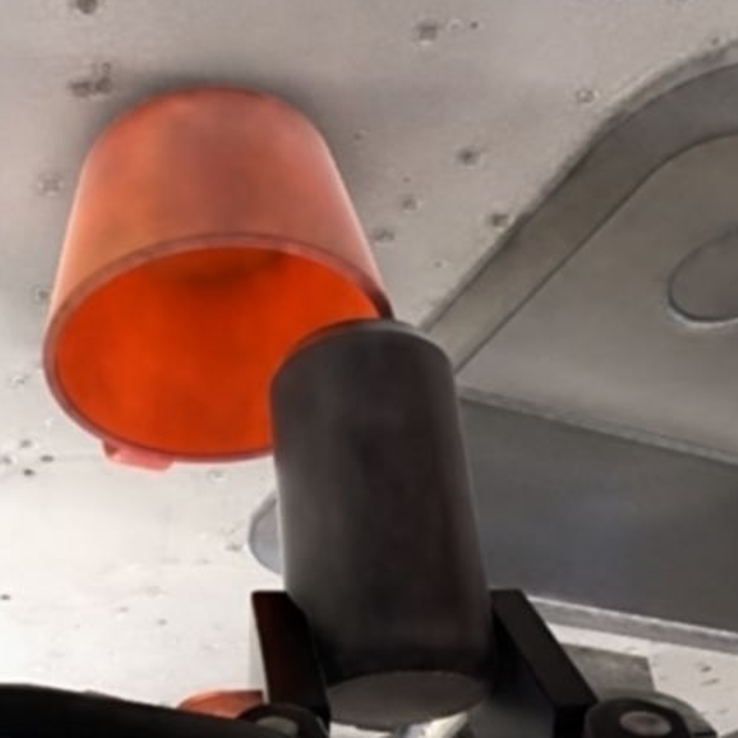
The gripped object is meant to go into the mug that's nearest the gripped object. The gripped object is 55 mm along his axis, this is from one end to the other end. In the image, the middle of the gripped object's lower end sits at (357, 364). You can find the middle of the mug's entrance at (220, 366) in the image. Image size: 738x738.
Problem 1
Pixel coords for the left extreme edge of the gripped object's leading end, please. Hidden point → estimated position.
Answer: (277, 373)

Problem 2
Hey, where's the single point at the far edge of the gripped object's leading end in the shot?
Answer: (358, 408)

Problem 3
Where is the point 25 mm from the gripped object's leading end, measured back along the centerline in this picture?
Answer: (374, 507)

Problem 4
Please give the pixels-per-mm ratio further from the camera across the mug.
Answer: 3.9

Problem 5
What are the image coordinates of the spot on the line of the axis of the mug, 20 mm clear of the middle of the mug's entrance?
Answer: (227, 469)

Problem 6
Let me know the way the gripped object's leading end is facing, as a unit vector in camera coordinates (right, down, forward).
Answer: [-0.03, -0.91, 0.42]

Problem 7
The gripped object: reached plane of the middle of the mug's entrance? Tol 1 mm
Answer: No

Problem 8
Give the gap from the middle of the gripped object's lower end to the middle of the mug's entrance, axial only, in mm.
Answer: 5.9 mm

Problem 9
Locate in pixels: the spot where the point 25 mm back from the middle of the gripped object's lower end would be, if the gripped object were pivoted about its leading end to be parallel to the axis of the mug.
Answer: (377, 501)

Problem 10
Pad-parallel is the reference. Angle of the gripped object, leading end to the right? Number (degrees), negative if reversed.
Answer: -1

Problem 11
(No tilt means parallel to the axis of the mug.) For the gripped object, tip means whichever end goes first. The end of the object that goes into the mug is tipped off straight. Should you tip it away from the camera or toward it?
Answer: away

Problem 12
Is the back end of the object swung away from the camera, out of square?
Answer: Yes

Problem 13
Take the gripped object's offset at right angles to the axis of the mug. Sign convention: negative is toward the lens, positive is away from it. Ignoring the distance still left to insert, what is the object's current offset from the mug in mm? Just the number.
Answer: -3.6

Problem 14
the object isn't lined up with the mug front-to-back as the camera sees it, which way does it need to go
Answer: back, away from the camera

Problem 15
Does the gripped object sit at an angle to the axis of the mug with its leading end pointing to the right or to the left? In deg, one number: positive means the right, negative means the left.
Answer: 1

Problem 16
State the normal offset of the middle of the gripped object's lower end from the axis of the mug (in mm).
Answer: 21.8 mm
